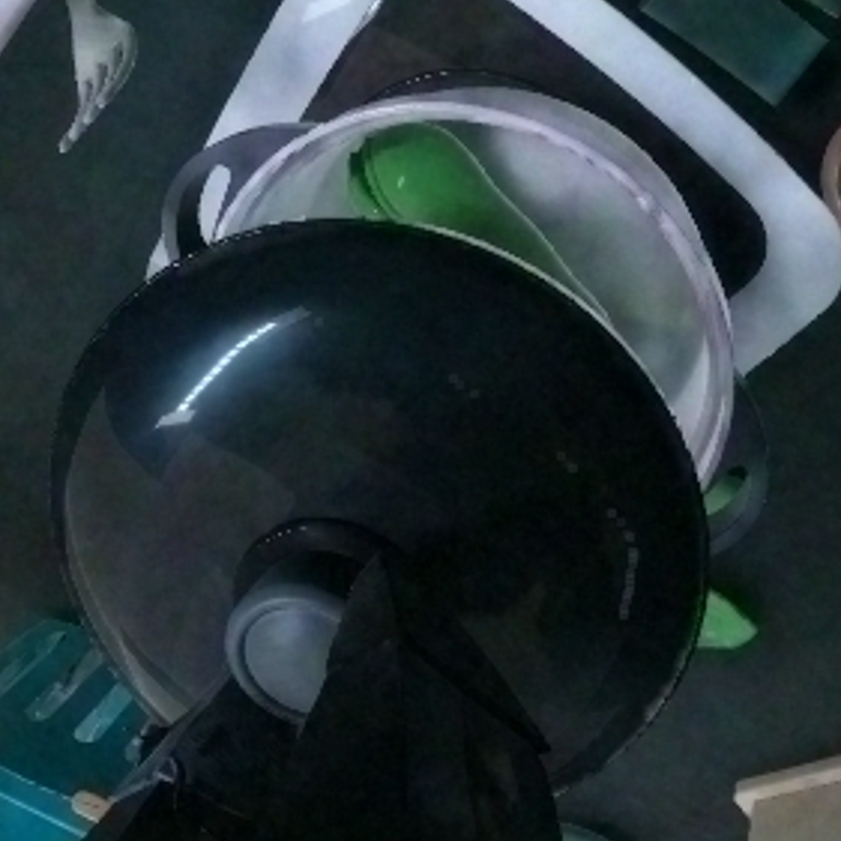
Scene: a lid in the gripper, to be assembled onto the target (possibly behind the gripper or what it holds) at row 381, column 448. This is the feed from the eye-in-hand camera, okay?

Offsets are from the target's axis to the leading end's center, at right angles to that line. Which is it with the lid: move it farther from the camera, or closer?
Move it closer to the camera, 9.1 mm.
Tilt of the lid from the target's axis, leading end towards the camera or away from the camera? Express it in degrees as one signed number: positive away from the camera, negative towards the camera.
15
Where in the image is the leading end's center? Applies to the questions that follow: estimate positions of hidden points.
(357, 563)
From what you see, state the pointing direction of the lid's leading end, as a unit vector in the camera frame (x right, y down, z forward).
[0.29, -0.52, 0.80]
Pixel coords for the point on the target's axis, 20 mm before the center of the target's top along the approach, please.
(419, 433)
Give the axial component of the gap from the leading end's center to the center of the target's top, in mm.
47.9 mm
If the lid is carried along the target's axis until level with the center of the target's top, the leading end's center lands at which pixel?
(438, 415)
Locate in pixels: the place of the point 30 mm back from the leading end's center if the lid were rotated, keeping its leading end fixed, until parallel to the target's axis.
(284, 695)
